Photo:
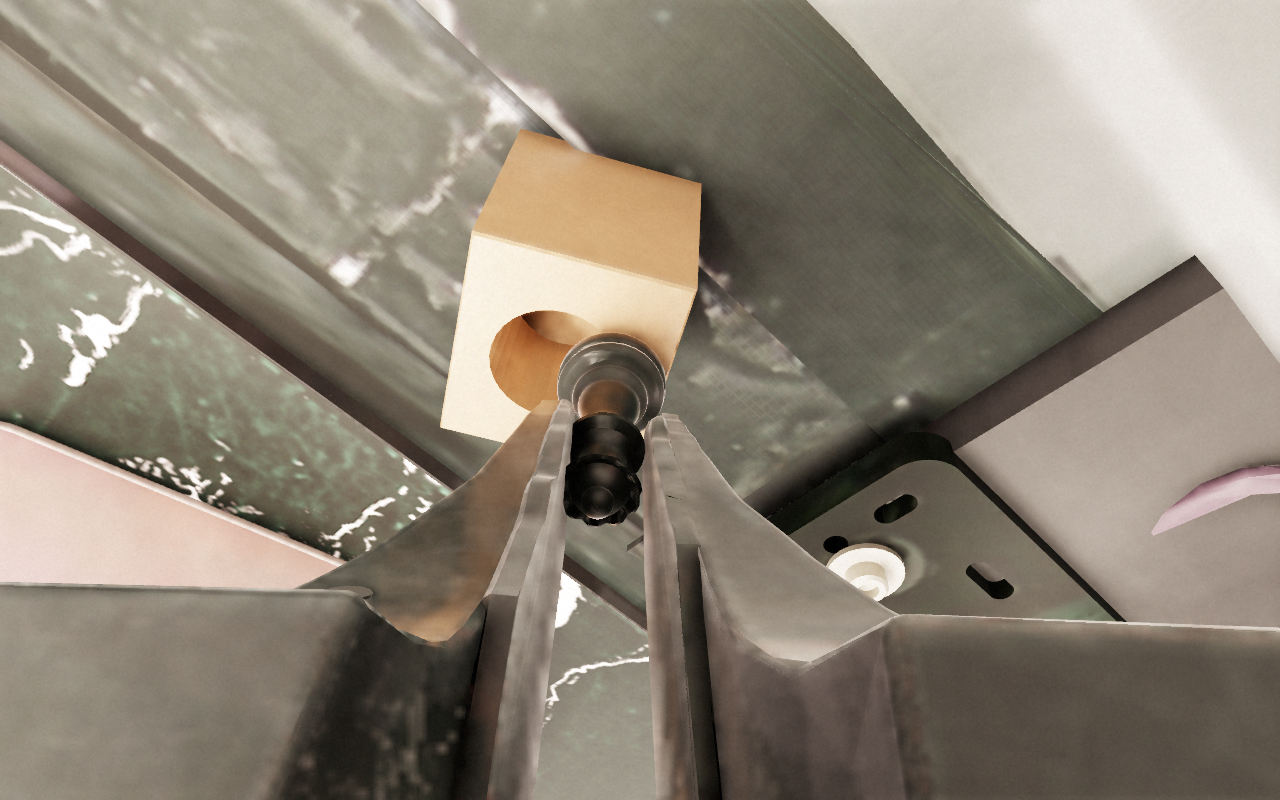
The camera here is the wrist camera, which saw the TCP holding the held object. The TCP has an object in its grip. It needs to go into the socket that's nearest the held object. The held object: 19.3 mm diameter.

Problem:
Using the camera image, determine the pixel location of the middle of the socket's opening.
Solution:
(553, 365)
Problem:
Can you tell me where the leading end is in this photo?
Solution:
(612, 380)
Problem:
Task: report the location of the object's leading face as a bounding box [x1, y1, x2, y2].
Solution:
[558, 331, 665, 427]
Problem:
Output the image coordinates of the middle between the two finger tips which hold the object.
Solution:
(605, 401)
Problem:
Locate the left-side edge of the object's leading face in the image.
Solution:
(559, 369)
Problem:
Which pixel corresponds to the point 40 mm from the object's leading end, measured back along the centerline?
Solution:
(597, 504)
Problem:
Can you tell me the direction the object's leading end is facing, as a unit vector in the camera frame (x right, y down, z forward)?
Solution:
[0.03, -0.46, 0.89]
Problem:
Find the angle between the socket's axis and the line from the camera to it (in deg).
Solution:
35.5°
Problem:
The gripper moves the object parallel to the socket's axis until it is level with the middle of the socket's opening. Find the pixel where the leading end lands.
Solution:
(613, 372)
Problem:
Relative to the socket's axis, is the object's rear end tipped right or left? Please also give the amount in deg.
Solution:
Right, 0.5°
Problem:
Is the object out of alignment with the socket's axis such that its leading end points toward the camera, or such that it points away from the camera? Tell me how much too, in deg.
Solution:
Away, 9.6°
